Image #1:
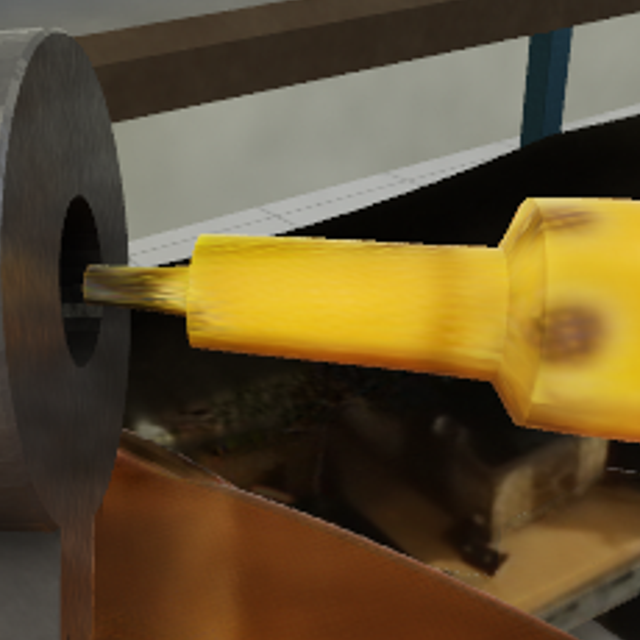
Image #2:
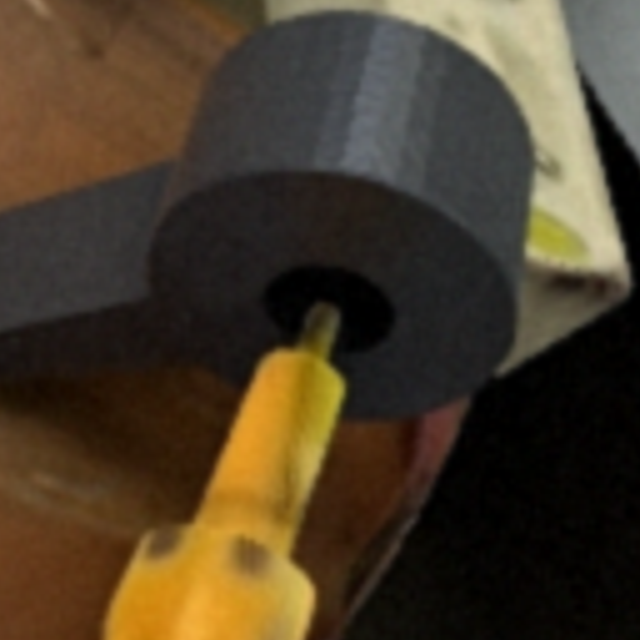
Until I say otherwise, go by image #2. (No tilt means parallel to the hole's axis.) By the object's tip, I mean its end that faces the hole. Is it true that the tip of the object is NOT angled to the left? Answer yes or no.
yes
